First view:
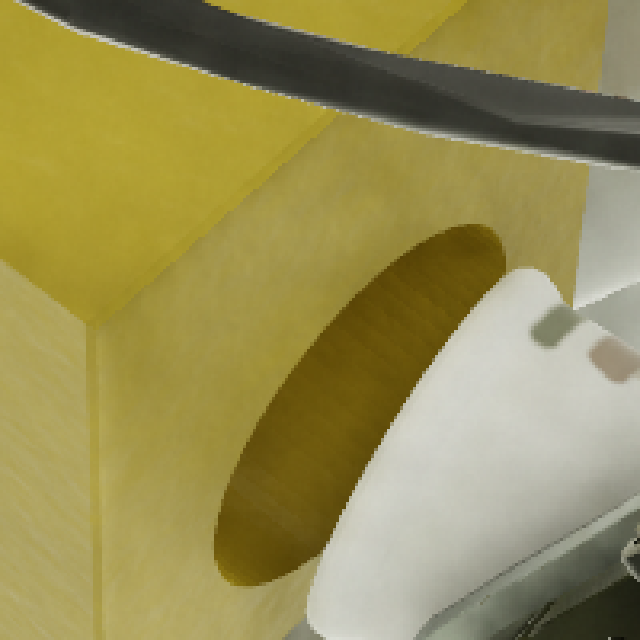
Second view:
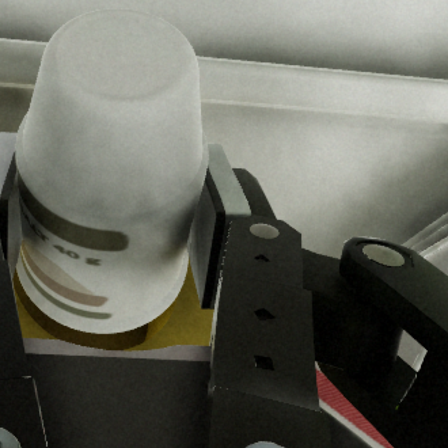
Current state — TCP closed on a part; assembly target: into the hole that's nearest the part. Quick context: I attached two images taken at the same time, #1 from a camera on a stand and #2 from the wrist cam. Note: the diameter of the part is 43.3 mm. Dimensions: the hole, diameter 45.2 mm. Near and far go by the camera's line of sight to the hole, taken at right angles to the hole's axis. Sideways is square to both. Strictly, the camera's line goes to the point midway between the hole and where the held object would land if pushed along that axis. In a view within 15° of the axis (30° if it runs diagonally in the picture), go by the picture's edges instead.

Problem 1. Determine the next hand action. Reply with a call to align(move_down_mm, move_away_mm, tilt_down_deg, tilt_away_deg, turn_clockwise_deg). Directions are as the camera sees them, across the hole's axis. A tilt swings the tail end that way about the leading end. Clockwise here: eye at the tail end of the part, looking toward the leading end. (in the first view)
align(0.3, -0.6, 6, -10, 0)

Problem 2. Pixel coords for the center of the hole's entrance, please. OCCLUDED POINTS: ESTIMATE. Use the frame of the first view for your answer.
[362, 406]

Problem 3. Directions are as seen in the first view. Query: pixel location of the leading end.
[418, 445]

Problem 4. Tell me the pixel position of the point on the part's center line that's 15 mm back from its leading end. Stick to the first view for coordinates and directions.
[542, 520]

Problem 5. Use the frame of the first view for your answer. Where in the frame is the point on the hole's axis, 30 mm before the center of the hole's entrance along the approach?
[585, 575]

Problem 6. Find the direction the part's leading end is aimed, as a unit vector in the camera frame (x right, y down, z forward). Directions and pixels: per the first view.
[-0.85, -0.50, 0.16]

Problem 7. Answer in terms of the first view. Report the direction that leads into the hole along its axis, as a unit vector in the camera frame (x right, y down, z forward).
[-0.76, -0.55, 0.34]

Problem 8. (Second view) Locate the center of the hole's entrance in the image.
[96, 267]

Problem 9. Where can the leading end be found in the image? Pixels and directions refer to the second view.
[101, 254]

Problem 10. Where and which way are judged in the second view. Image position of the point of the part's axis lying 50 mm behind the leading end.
[114, 125]

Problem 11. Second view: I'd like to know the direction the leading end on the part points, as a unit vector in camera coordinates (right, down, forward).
[-0.03, 0.60, 0.80]

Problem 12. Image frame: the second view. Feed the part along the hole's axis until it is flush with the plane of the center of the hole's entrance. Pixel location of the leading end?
[94, 266]

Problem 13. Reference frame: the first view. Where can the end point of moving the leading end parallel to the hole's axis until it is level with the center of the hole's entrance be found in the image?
[366, 405]
